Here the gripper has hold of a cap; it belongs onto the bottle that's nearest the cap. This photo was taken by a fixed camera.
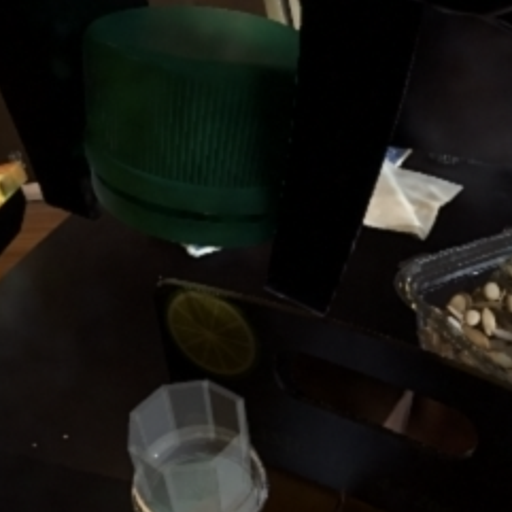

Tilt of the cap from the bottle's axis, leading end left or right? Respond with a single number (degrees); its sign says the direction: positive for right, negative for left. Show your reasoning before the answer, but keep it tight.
Leading end at (199, 183)
10 mm back along its center line: (206, 107)
If it were straight, that would be at (181, 103)
The difference has a component of 21.6 px right
At about 9.27 px/mm, that's 21.6 / 9.27 = 2.3 mm
Its upper end leans asin(2.3 / 10) = 13° that way, so its leading end points left
So: -13

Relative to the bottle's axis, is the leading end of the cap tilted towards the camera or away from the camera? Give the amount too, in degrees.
Away, 12°

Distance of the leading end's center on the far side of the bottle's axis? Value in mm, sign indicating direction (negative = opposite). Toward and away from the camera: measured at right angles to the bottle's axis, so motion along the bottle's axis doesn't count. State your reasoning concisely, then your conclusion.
Leading end at (199, 183), bottle at (187, 423)
Gap along the axis ≈ 38.7 mm
Pushed straight on, it lands at (234, 410)
Its miss has a component of 5.3 px away from the camera
Scale that way ≈ 4.52 px/mm
Offset = 5.3 / 4.52 = 1.2 mm
So: 1.2

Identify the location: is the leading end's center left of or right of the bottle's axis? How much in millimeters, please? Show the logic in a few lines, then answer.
Leading end at (199, 183), bottle at (187, 423)
Gap along the axis ≈ 38.7 mm
Pushed straight on, it lands at (234, 410)
Its miss has a component of 48.2 px right
Scale that way ≈ 6.09 px/mm
Offset = 48.2 / 6.09 = 7.9 mm
So: Right, 7.9 mm
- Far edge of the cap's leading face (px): (187, 136)
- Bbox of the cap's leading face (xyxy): [93, 136, 304, 249]
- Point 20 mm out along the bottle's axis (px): (165, 325)
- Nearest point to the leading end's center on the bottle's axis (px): (133, 199)
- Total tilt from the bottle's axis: 18°
